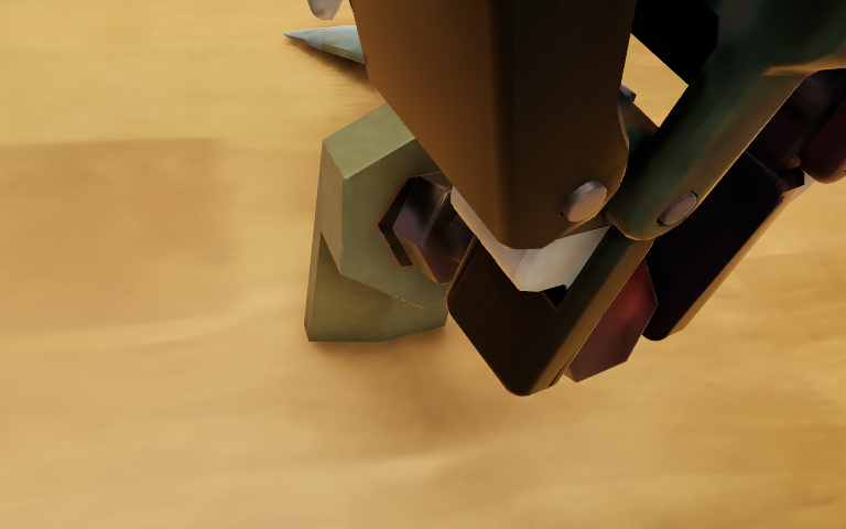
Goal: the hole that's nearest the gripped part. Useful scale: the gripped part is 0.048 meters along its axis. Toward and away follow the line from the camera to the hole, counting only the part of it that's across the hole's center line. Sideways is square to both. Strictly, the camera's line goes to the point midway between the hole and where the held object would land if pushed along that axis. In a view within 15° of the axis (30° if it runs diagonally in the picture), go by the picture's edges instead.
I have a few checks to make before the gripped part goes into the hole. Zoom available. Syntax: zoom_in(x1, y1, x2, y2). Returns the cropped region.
zoom_in(280, 100, 630, 450)
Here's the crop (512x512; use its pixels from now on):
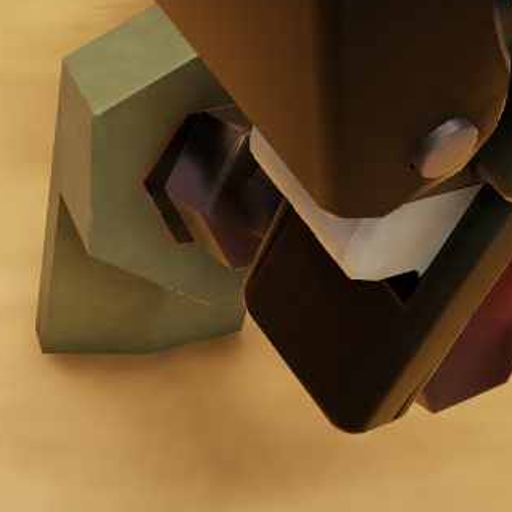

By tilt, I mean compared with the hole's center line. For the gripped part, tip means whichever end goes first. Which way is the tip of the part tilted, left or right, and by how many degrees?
Left, 15 degrees

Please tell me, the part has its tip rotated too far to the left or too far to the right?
Too far to the left.
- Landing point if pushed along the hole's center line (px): [219, 154]
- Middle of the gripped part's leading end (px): [229, 167]
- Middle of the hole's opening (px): [222, 177]

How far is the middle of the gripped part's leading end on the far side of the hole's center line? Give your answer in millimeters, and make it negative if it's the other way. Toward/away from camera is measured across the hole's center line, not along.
-3.4
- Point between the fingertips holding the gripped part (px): [416, 316]
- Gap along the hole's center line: 4.1 mm
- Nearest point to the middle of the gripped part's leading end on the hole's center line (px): [231, 190]
